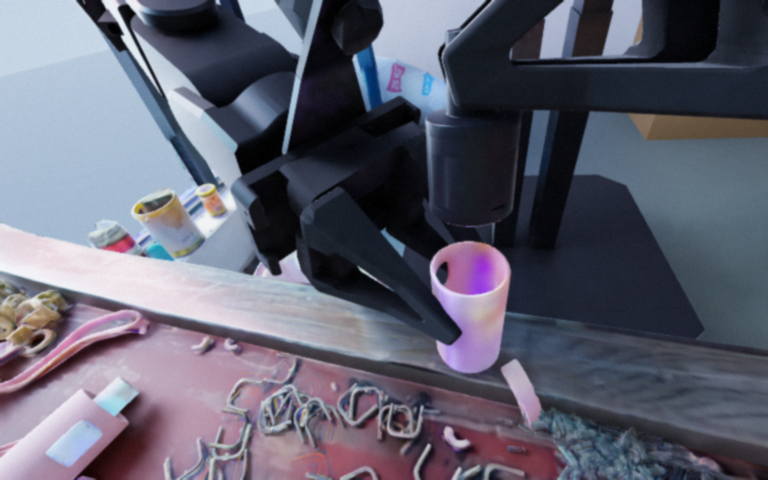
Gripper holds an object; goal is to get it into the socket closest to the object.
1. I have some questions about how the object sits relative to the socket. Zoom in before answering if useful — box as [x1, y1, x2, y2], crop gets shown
[330, 80, 610, 360]
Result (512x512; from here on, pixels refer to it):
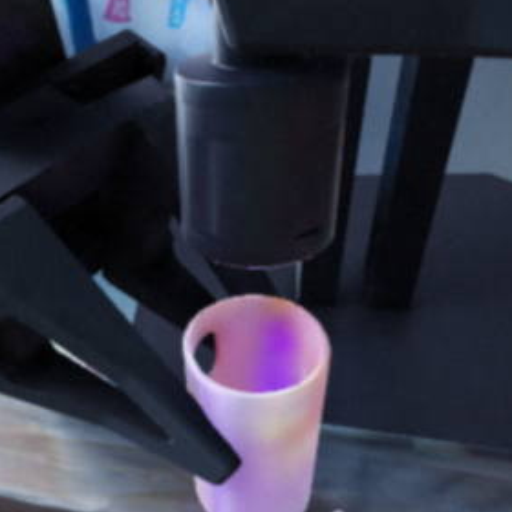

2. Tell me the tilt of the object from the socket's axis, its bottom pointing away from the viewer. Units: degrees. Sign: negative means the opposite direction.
-10

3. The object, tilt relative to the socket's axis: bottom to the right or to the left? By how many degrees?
0 deg

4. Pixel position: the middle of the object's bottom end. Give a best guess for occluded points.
(256, 233)

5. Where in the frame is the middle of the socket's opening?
(254, 341)

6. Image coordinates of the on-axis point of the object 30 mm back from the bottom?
(259, 68)

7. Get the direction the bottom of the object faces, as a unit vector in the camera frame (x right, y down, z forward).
[0.12, 0.84, 0.52]

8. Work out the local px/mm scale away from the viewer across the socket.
3.4

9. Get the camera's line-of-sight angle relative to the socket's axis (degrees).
43 deg

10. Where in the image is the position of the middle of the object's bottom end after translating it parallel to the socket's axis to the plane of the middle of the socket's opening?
(253, 339)

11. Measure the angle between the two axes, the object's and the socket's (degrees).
10 deg
